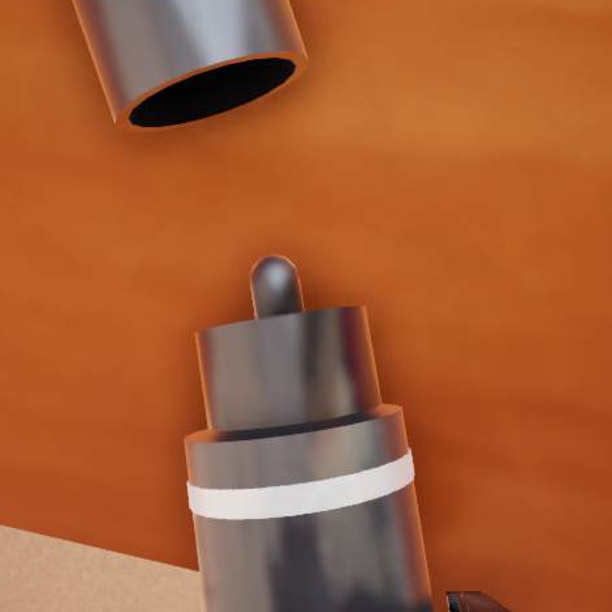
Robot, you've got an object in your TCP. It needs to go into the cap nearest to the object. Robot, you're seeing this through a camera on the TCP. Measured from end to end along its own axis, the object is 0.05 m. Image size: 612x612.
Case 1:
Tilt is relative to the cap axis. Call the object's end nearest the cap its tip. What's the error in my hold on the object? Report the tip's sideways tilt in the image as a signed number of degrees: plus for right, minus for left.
11°

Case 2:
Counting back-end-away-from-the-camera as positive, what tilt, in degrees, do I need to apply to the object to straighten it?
9 degrees

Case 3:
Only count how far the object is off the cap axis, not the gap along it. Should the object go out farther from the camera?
Yes

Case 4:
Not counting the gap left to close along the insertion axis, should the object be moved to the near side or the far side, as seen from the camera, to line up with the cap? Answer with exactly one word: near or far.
far

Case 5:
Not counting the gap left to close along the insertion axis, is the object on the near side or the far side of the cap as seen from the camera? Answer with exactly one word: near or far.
near
